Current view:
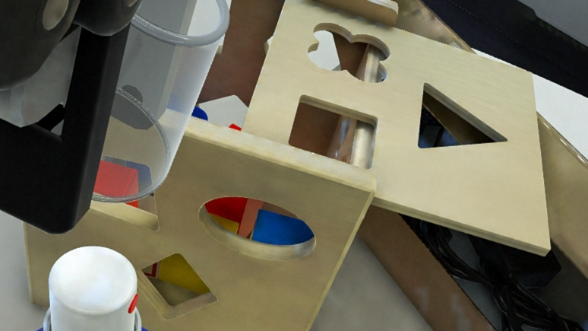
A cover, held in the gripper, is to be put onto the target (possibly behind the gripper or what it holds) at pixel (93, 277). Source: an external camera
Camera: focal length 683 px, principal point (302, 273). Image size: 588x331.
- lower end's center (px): (94, 138)
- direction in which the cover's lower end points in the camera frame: [-0.51, 0.49, 0.71]

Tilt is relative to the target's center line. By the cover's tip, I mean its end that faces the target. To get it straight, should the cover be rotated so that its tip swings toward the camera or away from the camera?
Toward the camera
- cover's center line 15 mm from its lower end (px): (124, 74)
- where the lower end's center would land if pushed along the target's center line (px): (91, 277)
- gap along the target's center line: 38.6 mm
